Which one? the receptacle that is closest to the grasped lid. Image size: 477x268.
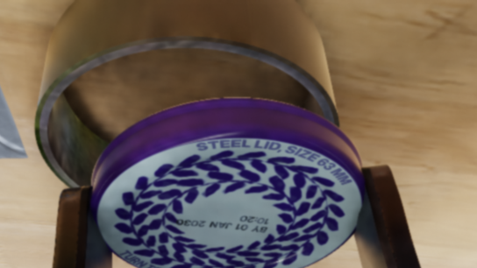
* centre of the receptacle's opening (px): (189, 151)
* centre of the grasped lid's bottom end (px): (227, 193)
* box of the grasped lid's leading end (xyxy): [91, 96, 361, 257]
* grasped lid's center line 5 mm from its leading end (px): (228, 209)
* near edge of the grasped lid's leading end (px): (230, 95)
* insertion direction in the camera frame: [-0.02, -0.82, 0.58]
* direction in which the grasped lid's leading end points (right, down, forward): [-0.04, -0.77, 0.64]
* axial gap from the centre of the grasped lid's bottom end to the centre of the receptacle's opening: 17.3 mm
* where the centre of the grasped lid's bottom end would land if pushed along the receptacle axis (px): (224, 138)
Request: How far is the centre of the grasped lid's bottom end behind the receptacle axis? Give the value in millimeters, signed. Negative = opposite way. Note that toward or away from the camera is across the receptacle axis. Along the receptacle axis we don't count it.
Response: -5.6
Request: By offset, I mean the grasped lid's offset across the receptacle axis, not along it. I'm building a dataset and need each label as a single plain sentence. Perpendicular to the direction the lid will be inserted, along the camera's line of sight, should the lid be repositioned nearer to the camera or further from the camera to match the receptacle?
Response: It should be repositioned further from the camera.
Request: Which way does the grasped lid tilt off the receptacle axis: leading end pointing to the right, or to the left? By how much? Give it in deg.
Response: left, 1°
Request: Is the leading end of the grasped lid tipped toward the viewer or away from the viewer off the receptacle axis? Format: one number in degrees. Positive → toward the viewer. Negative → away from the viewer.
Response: -4
